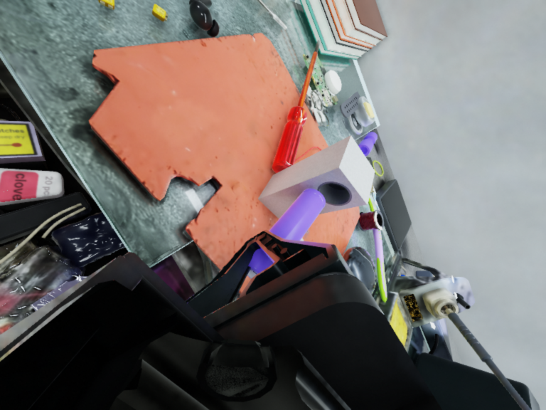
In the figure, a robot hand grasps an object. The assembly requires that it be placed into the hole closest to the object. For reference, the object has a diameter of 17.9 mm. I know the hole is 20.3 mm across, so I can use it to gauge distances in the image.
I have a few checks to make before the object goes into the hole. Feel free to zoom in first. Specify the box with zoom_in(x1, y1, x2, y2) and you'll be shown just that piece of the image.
zoom_in(270, 160, 370, 260)
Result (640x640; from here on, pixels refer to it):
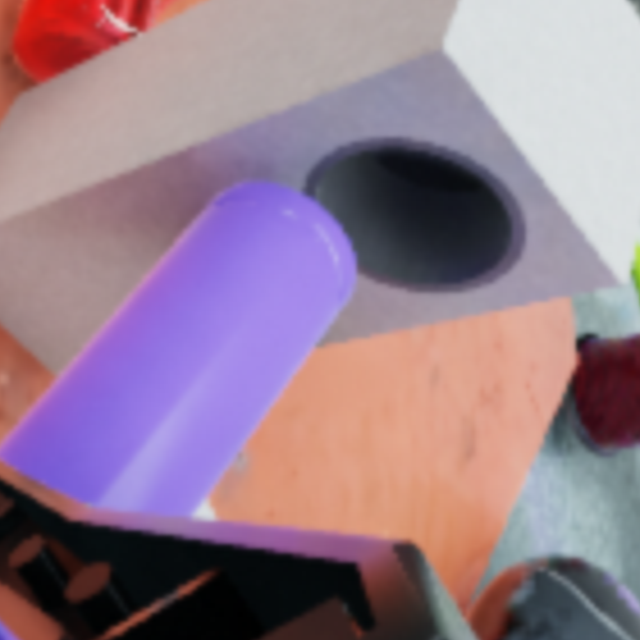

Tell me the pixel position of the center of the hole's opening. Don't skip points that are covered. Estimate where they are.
(410, 219)

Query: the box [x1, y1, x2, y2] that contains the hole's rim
[314, 147, 511, 284]

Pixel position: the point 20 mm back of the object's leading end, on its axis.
(190, 361)

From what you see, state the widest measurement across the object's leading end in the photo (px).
166

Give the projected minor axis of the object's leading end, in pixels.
112

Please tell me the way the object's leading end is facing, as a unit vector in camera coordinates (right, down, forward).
[0.58, -0.60, 0.55]

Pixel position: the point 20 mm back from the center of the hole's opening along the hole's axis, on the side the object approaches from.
(357, 366)

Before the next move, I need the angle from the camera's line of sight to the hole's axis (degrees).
48

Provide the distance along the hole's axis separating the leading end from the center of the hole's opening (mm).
4

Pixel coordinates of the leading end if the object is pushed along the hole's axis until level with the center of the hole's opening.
(295, 217)

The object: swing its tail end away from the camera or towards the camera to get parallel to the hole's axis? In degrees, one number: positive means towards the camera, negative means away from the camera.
-5

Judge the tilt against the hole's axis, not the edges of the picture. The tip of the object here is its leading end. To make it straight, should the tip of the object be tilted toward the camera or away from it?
The tip should be tilted 5° toward the camera.

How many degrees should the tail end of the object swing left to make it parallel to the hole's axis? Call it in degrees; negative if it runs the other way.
-11

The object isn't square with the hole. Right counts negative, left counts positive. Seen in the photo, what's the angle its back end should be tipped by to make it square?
-11°

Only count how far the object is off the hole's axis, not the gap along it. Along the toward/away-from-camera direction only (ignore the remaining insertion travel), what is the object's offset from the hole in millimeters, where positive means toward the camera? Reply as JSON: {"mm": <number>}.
{"mm": -6}

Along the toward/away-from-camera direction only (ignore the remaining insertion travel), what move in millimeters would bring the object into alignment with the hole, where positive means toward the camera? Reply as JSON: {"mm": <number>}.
{"mm": 6}
